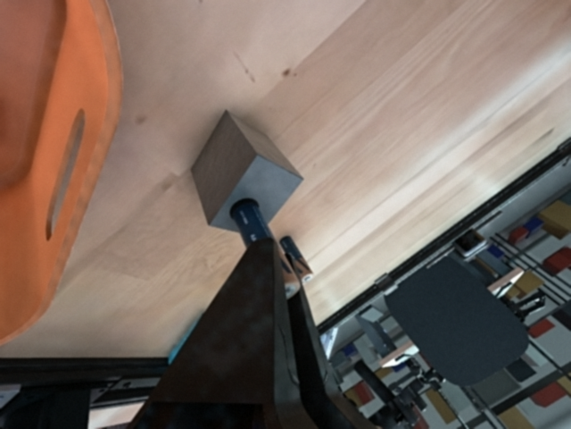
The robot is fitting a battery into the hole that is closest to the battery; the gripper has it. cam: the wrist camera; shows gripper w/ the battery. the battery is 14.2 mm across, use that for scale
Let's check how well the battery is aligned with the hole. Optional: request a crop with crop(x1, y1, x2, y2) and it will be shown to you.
crop(200, 170, 300, 270)
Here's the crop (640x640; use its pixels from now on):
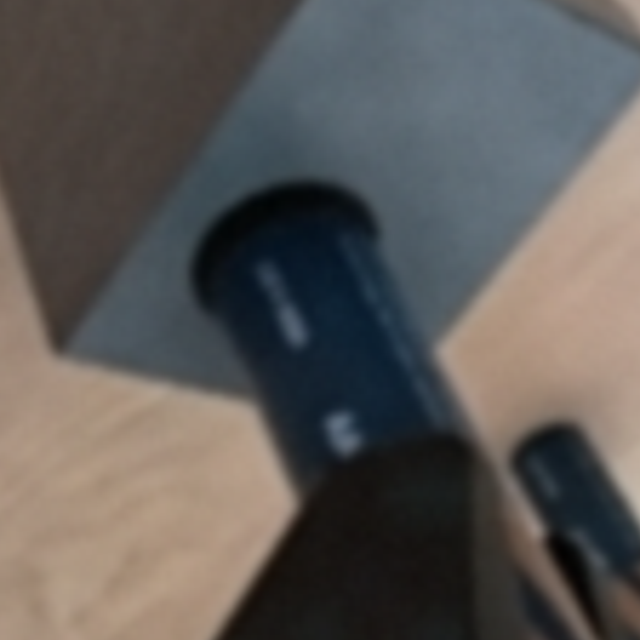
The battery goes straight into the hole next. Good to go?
No. Shift the battery 2 mm towards the camera. Then slide it straight in.
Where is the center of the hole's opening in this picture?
(287, 259)
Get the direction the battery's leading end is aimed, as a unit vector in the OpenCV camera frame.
[-0.41, -0.64, 0.64]
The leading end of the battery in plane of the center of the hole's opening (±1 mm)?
Yes
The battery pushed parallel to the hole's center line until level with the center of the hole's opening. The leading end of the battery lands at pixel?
(293, 273)
